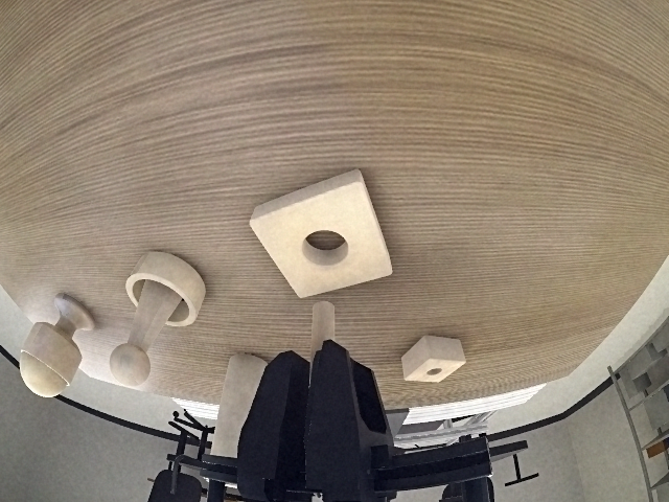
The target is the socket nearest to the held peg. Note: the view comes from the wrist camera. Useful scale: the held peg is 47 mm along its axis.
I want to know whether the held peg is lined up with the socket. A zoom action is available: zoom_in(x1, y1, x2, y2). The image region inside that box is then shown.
zoom_in(210, 140, 410, 340)
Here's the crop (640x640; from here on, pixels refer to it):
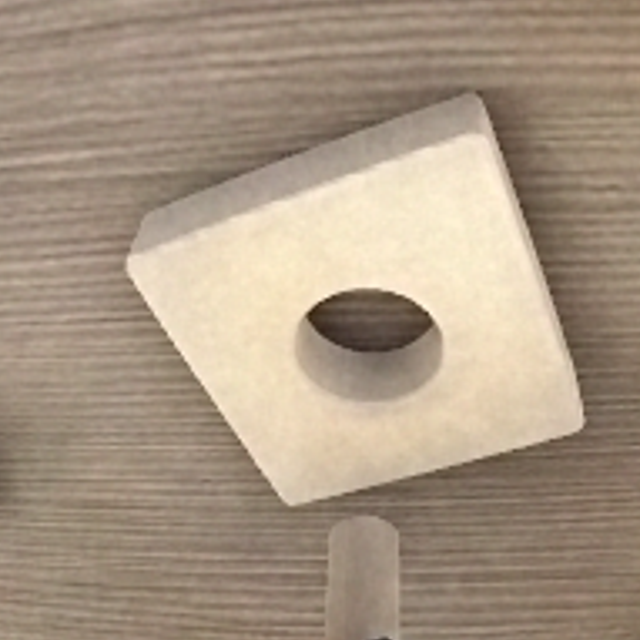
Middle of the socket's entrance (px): (368, 351)
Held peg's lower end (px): (364, 532)
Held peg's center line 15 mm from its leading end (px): (362, 634)
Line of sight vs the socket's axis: 40 deg
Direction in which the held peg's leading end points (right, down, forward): [0.00, -0.70, 0.72]
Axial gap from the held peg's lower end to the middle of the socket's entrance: 8.2 mm
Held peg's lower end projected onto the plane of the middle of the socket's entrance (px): (366, 485)

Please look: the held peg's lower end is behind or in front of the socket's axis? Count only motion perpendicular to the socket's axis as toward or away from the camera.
Behind

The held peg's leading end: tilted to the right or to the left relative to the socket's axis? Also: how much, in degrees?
Left, 1 deg
